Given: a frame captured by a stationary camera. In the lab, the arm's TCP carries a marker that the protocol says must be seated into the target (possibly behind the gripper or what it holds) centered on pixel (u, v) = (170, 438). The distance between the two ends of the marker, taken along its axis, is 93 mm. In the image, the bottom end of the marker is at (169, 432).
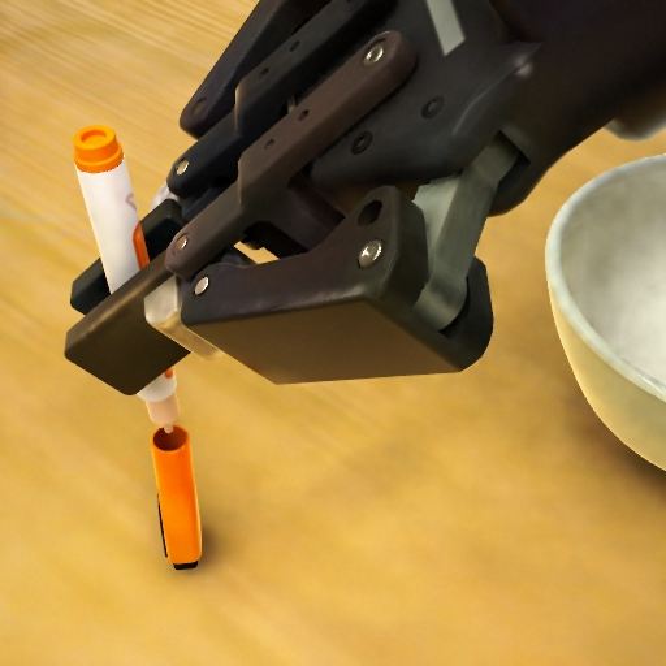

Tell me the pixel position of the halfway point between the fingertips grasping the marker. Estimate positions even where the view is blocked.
(102, 341)
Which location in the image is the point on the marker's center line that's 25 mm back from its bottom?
(153, 365)
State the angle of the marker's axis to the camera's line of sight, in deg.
42
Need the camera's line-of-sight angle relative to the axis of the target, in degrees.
42
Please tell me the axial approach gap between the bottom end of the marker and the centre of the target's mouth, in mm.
2.2
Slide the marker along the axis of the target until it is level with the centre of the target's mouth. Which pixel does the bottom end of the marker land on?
(170, 437)
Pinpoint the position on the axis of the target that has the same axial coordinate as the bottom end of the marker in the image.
(169, 432)
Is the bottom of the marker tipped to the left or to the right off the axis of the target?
Right
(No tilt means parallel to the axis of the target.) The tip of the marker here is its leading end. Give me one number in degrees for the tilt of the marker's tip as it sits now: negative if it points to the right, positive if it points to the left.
-4°
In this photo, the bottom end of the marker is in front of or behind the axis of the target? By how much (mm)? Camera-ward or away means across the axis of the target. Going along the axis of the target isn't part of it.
0.3 mm behind
